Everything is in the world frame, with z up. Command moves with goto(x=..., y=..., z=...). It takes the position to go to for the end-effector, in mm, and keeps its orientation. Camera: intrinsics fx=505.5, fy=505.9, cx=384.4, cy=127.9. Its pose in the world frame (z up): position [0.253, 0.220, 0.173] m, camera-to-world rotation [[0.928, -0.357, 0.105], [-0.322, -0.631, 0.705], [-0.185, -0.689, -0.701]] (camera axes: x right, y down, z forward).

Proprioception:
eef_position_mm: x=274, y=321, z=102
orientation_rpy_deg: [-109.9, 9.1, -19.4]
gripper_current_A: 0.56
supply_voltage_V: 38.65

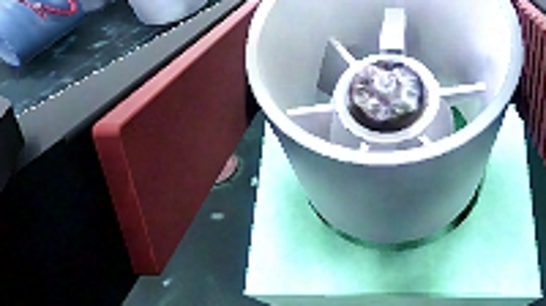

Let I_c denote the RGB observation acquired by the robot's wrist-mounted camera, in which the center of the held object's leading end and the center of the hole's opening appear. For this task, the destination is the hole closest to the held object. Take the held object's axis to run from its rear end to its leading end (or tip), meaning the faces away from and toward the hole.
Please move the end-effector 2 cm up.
goto(x=274, y=321, z=122)
